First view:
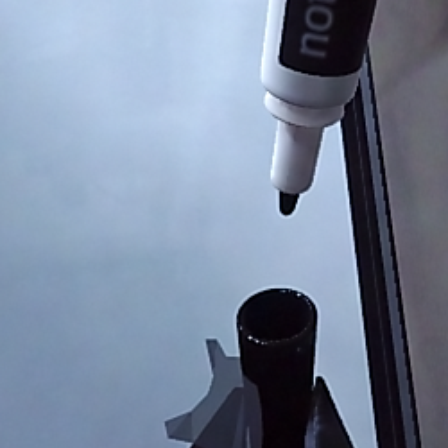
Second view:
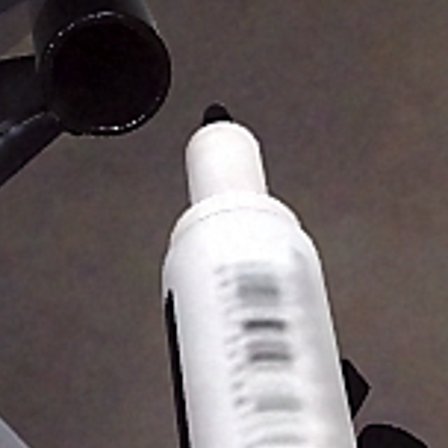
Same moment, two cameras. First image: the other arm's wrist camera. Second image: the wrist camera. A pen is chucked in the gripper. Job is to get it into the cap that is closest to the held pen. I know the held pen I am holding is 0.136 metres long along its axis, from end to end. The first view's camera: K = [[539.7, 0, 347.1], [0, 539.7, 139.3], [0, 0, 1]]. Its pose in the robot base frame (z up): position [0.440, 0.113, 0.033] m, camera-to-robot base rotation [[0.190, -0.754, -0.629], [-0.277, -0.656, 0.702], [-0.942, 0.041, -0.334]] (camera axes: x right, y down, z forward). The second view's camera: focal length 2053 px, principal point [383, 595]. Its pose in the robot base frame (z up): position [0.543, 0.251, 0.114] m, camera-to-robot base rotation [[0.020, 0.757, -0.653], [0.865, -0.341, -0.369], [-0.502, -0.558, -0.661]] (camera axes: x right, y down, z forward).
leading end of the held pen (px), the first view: [285, 214]
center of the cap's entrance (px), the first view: [277, 314]
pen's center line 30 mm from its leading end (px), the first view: [311, 65]
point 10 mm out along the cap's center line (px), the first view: [277, 268]
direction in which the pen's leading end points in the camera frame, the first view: [-0.19, 0.83, 0.53]
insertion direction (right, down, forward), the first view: [-0.05, 0.91, 0.42]
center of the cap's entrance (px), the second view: [106, 76]
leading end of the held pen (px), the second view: [215, 108]
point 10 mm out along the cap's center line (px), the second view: [119, 114]
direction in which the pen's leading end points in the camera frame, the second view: [-0.14, -0.73, 0.67]
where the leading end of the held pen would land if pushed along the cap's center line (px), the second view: [191, 52]
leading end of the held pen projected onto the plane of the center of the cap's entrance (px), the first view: [285, 278]
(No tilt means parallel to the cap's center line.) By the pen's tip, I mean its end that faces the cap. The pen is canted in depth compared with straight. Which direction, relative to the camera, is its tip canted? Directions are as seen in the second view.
Toward the camera
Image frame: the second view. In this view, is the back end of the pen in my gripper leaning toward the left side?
Yes
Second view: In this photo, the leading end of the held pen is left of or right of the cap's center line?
right
